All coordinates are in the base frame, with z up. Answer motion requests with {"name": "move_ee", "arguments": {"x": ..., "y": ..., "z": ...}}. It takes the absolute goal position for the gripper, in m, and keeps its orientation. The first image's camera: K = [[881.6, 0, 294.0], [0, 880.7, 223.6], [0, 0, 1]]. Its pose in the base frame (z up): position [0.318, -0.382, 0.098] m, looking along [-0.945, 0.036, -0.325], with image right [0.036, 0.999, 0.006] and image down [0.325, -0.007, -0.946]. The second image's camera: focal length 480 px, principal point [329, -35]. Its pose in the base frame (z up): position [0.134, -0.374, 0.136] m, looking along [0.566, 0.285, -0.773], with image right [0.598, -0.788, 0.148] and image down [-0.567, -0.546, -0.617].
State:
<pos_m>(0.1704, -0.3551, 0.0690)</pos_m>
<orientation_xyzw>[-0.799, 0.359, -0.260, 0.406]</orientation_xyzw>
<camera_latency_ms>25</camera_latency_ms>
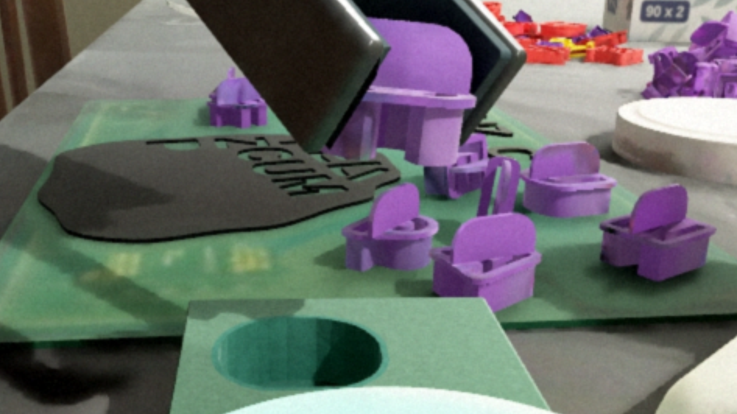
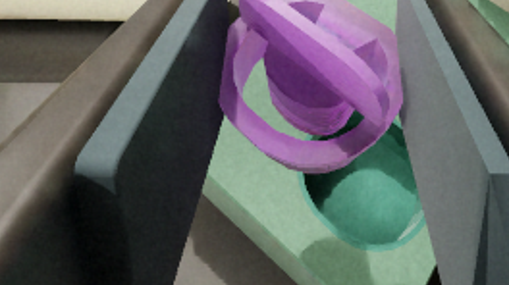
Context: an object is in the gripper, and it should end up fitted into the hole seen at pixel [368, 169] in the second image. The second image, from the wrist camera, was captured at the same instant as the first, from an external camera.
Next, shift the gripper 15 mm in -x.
{"name": "move_ee", "arguments": {"x": 0.1554, "y": -0.3551, "z": 0.0690}}

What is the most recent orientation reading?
[-0.799, 0.359, -0.260, 0.406]

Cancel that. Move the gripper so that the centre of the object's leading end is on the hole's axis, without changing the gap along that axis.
{"name": "move_ee", "arguments": {"x": 0.1793, "y": -0.3702, "z": 0.0690}}
